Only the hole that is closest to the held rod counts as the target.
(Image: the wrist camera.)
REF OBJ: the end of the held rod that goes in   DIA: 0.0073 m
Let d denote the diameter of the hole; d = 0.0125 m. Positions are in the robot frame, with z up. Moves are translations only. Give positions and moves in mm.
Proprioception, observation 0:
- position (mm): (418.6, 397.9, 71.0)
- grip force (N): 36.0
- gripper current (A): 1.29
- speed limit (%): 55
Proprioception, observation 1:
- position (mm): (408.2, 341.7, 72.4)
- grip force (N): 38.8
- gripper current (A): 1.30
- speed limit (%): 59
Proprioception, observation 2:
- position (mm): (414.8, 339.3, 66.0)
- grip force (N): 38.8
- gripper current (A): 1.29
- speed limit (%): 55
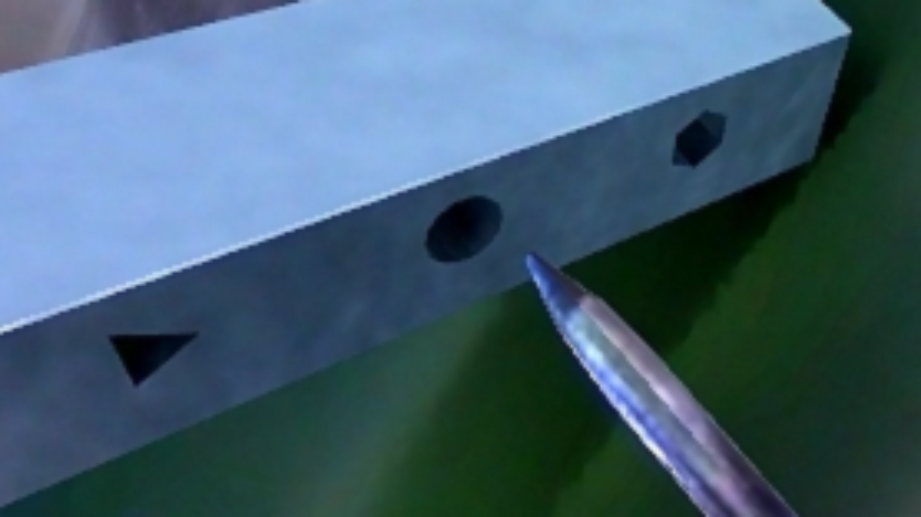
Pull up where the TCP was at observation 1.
(408.2, 341.7, 72.4)

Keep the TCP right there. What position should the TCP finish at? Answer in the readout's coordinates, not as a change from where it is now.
(414.8, 339.3, 66.0)

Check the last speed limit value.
55%
